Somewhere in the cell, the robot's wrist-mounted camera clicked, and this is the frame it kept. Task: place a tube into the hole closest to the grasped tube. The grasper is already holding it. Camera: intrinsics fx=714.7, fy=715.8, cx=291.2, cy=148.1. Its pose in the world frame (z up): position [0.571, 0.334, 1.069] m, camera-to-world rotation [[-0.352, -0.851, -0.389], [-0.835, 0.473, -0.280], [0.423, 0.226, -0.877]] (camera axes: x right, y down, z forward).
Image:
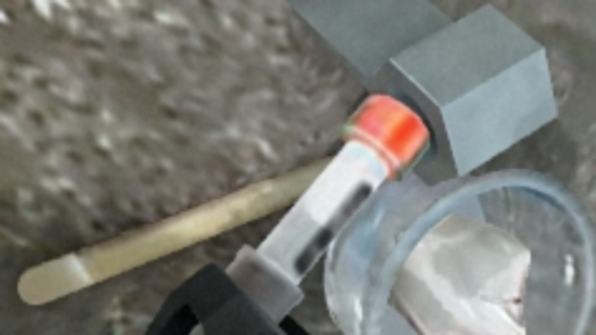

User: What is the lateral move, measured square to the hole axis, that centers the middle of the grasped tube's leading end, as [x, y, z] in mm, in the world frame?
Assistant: [-5.8, 0.0, -5.0]
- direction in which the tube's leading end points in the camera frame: [0.64, -0.73, 0.23]

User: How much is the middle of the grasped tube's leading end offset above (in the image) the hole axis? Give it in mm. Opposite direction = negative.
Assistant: 2.9

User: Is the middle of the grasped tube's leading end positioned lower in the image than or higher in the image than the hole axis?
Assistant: higher
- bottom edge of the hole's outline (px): (431, 163)

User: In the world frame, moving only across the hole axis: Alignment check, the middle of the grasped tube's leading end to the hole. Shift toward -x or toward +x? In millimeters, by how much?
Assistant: -x, 5.8 mm
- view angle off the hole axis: 65°

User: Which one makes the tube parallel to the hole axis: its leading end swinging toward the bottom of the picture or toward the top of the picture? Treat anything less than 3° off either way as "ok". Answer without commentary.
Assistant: down

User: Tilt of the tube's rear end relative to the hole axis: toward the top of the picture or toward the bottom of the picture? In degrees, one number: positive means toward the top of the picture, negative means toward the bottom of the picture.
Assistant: -19
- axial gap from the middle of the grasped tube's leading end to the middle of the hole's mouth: 4.1 mm
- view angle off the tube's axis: 69°

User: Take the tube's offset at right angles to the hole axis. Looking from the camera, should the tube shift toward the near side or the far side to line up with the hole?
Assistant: Far side

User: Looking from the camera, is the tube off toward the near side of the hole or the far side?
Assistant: Near side

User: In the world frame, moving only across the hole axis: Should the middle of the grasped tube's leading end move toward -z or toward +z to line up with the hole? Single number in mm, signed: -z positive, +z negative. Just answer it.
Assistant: 5.0
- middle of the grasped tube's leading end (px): (401, 118)
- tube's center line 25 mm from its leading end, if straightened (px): (320, 165)
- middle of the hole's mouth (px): (409, 126)

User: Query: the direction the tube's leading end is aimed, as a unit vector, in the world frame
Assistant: [0.31, -0.95, -0.09]

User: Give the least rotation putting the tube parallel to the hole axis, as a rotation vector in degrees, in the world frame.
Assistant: [-5, 0, -18]
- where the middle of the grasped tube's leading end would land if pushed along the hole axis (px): (414, 110)
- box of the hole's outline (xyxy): [383, 88, 437, 164]
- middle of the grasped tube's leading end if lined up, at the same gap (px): (397, 133)
